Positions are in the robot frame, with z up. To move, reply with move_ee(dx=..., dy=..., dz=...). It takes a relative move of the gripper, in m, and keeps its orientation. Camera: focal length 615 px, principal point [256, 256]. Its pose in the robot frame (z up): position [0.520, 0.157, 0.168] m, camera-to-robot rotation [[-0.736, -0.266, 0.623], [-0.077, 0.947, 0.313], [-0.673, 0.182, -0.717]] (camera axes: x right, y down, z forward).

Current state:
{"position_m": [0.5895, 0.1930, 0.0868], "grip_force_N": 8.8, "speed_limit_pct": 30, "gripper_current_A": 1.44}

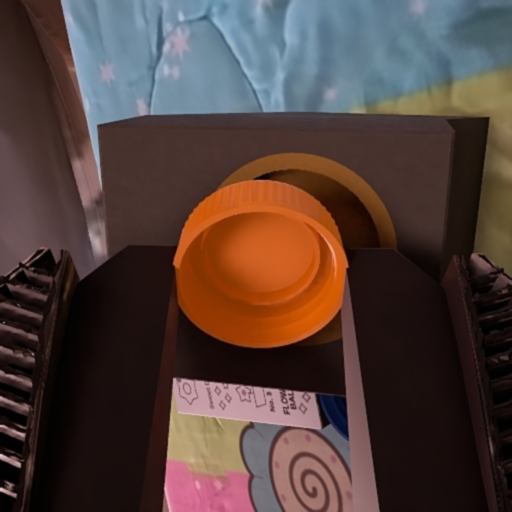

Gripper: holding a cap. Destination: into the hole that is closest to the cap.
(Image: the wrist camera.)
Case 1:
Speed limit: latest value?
30%
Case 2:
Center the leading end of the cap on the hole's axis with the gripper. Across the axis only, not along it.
move_ee(dx=-0.0041, dy=0.0050, dz=-0.0023)
